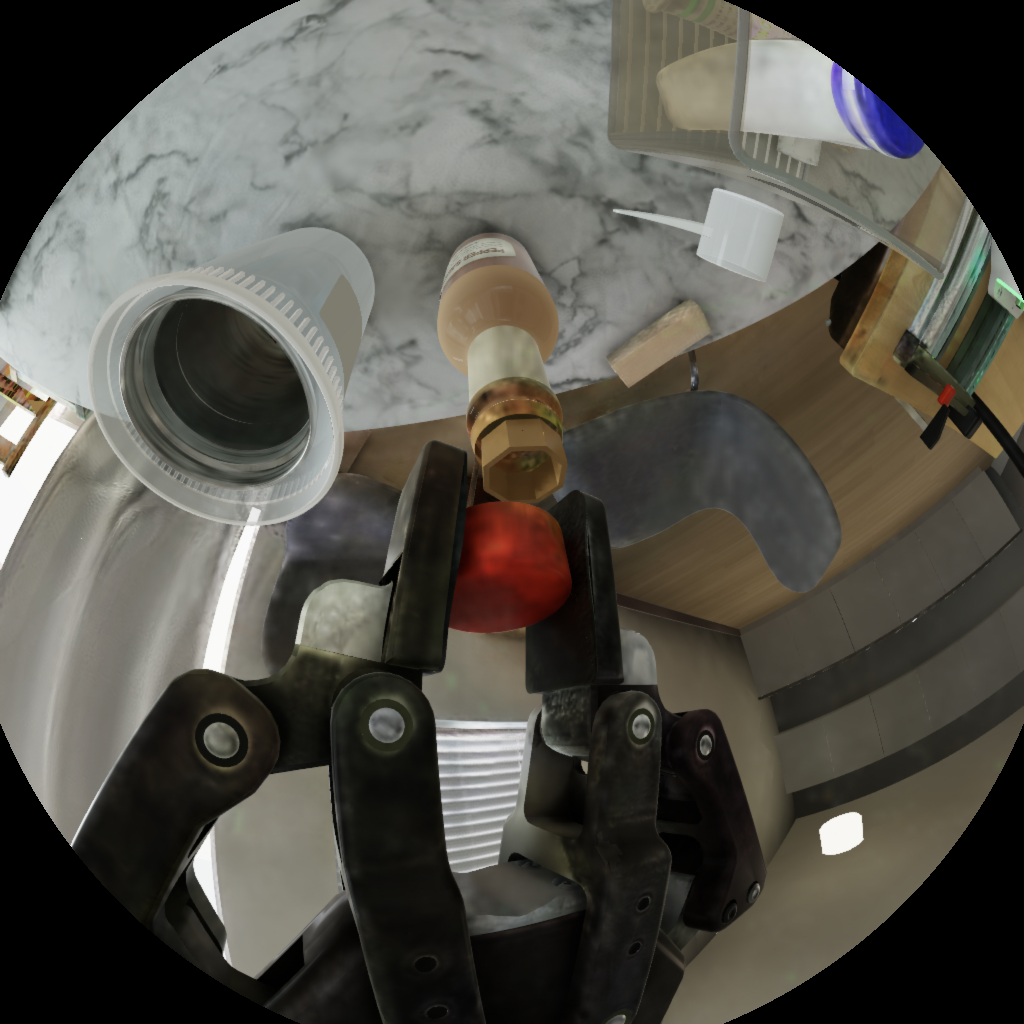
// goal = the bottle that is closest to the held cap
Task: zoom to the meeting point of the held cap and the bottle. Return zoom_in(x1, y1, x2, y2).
zoom_in(370, 230, 720, 580)
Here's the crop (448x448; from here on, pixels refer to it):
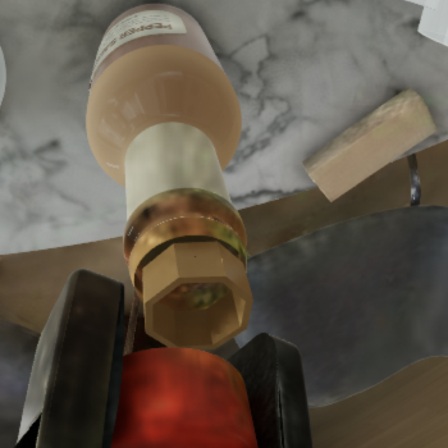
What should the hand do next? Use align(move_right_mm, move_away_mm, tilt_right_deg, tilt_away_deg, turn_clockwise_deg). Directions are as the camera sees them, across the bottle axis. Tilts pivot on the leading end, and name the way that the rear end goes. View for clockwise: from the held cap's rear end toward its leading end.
align(8.2, 5.2, -3, 7, 0)
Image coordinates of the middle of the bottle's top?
(198, 316)
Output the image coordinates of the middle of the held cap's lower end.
(160, 404)
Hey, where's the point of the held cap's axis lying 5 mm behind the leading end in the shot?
(163, 430)
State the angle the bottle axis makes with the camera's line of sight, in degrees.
47°
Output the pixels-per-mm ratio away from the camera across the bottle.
3.6
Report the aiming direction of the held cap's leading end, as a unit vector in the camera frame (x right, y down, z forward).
[-0.14, -0.70, 0.70]
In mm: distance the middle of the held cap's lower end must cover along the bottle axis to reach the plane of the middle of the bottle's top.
21.4 mm
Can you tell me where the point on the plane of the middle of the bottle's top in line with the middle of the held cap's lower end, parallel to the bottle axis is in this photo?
(151, 302)
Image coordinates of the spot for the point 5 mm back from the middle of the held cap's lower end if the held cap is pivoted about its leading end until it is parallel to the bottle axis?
(162, 432)
